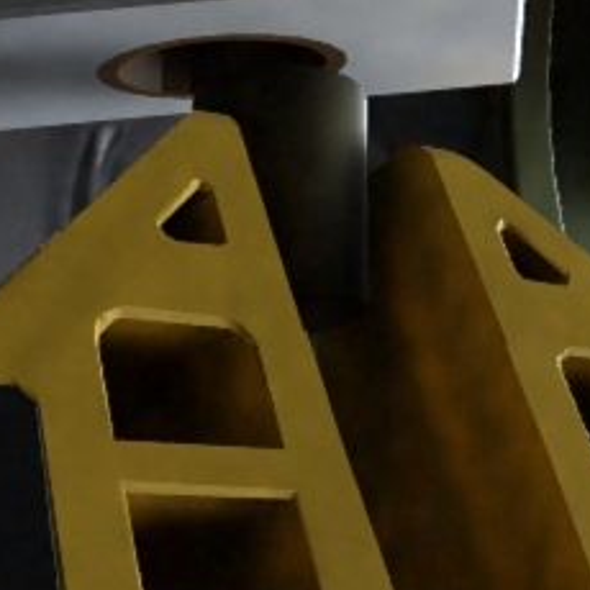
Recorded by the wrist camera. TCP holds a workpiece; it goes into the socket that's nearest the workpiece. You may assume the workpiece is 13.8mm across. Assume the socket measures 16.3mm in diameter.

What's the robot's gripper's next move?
Tilt the workpiece's back end 8° farther from the camera, pivoting on its leading end. Shift the workpiece 4.3 mm left and 2.9 mm closer to the camera. Then slide it straight in.
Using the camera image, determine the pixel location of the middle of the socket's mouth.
(223, 68)
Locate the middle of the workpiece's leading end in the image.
(279, 96)
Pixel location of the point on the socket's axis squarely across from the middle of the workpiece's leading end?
(224, 90)
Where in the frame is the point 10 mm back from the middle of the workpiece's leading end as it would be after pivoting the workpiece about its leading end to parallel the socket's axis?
(287, 220)
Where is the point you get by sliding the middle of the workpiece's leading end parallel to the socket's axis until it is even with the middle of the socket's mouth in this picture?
(277, 74)
